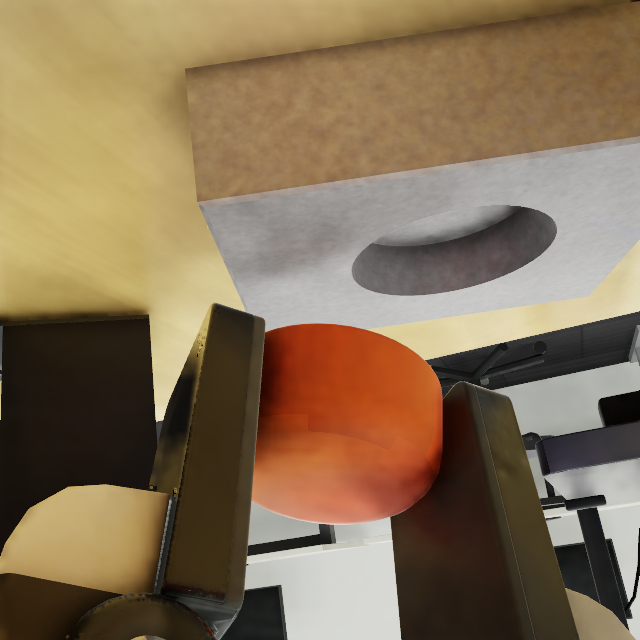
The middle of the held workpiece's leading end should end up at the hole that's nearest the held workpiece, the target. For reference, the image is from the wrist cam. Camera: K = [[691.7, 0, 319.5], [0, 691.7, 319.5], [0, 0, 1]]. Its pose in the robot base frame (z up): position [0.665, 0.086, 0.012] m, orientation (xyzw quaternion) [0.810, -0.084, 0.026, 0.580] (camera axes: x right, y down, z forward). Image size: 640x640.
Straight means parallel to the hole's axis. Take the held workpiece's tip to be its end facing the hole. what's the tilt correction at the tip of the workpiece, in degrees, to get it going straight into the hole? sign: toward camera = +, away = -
+21.9°
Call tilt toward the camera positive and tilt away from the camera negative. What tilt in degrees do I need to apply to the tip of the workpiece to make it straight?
+21.9°
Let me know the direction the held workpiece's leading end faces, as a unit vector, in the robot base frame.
[0.20, -0.36, -0.91]
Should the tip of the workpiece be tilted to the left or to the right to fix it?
The tip should be tilted to the left.
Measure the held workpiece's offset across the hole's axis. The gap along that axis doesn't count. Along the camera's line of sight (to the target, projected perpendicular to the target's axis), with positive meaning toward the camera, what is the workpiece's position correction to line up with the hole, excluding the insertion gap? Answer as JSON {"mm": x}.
{"mm": -8}
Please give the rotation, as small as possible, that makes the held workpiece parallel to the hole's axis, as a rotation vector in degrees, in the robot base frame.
[21, 12, 0]
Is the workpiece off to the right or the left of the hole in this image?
The left
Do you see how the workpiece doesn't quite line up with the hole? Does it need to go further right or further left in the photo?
It needs to go further right.
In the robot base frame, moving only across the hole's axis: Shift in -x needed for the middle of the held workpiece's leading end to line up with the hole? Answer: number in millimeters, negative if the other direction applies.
-21
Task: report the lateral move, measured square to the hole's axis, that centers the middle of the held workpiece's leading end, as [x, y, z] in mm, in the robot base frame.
[20.8, -6.6, 0.0]
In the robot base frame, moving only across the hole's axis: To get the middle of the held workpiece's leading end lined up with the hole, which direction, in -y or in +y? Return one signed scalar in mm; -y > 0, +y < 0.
7
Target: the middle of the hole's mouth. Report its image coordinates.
[452, 256]
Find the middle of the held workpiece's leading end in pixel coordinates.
[332, 388]
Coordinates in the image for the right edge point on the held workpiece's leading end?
[442, 386]
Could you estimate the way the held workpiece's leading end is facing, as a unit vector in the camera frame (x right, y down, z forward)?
[0.11, -0.77, 0.62]
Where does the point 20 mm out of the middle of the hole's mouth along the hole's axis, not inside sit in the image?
[480, 382]
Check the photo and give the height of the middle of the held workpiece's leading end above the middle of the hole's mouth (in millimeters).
19
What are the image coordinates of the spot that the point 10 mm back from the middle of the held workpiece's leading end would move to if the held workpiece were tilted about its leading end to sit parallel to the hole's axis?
[343, 461]
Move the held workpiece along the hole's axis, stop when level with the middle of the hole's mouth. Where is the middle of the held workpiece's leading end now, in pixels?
[313, 262]
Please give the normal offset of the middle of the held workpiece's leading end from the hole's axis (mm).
22
